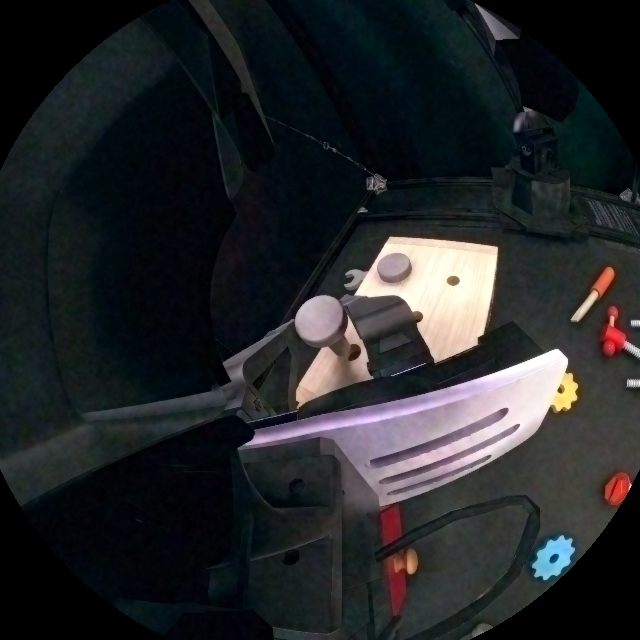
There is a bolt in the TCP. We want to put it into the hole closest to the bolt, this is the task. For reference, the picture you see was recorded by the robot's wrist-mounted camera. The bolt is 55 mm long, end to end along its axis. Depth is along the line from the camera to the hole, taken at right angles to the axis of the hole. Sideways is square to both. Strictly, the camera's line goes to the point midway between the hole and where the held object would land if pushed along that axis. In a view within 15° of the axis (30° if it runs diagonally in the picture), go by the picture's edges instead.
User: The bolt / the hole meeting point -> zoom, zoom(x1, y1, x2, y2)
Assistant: zoom(300, 290, 400, 390)
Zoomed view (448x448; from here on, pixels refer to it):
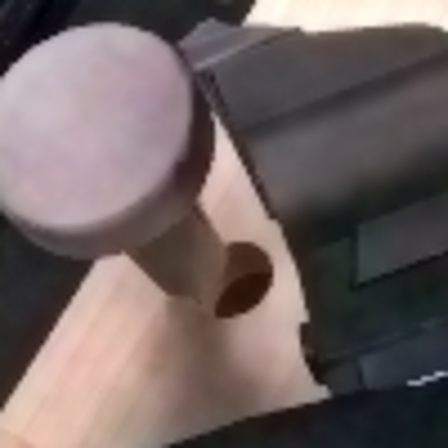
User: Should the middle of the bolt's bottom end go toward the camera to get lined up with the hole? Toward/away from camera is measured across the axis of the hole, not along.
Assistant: Yes
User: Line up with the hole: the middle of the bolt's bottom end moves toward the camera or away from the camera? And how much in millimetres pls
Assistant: Toward, 4.2 mm
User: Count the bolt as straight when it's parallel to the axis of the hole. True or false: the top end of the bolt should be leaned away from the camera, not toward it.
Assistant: True
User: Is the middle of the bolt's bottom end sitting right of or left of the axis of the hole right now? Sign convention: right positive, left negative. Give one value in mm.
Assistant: -4.4
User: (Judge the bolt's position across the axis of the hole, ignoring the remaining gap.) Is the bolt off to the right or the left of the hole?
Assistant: It's off to the left.
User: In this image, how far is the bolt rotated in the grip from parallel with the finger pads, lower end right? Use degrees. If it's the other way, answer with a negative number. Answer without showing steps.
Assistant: 1
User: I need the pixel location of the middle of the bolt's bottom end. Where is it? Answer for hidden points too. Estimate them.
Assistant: x=189, y=261
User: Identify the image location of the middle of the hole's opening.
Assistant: x=232, y=279
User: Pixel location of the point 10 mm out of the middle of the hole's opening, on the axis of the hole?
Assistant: x=213, y=252
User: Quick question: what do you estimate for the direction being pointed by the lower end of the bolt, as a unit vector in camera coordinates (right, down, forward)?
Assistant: [0.35, 0.46, 0.82]
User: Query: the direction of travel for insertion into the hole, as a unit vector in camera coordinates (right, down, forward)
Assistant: [0.44, 0.57, 0.69]
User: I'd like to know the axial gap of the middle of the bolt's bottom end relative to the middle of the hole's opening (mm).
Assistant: 6.7 mm
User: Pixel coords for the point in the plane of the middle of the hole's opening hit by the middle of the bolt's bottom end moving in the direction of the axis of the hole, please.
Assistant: x=202, y=278
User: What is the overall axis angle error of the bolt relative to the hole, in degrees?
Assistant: 11°
